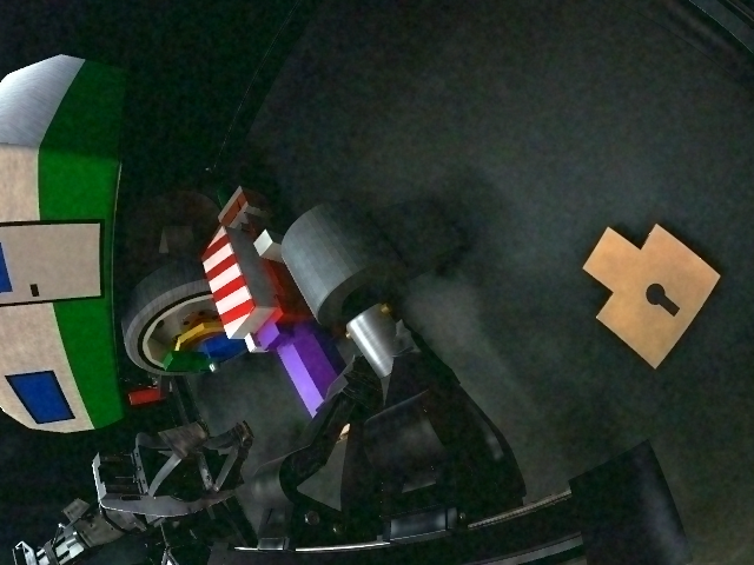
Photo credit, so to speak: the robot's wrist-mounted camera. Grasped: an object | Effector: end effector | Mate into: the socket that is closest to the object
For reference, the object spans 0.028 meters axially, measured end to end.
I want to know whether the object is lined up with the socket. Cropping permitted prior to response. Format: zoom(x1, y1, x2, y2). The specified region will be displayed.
zoom(300, 250, 420, 370)
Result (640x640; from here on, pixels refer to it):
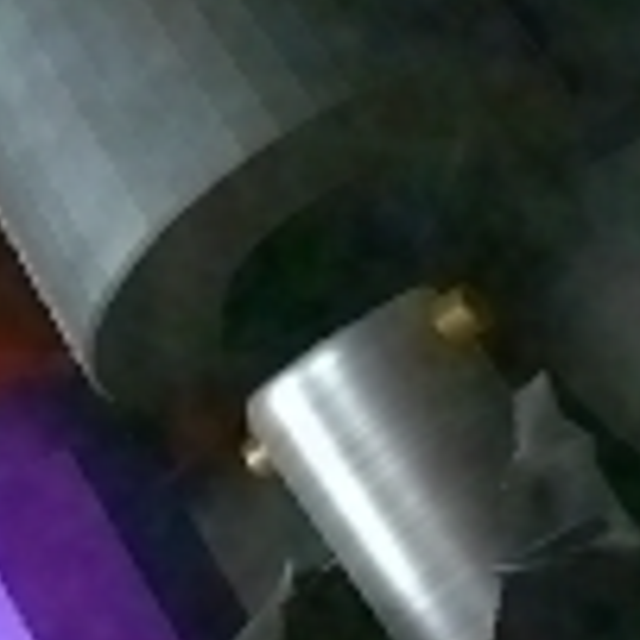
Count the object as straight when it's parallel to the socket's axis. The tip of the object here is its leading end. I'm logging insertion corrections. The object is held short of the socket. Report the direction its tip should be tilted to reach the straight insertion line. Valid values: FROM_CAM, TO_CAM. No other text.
FROM_CAM
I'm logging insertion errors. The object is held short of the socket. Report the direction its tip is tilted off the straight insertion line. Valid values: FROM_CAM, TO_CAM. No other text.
TO_CAM
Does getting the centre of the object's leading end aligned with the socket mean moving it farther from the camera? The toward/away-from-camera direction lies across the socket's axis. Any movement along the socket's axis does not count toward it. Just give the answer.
no
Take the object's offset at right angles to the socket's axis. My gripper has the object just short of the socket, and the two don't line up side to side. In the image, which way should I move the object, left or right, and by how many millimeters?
Right, 5 mm
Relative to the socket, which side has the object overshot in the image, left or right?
Left
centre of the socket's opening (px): x=339, y=249
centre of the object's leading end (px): x=337, y=345
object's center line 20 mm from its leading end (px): x=471, y=545
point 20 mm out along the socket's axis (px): x=468, y=440
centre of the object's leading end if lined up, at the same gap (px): x=378, y=307
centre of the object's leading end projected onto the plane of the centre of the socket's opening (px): x=298, y=287
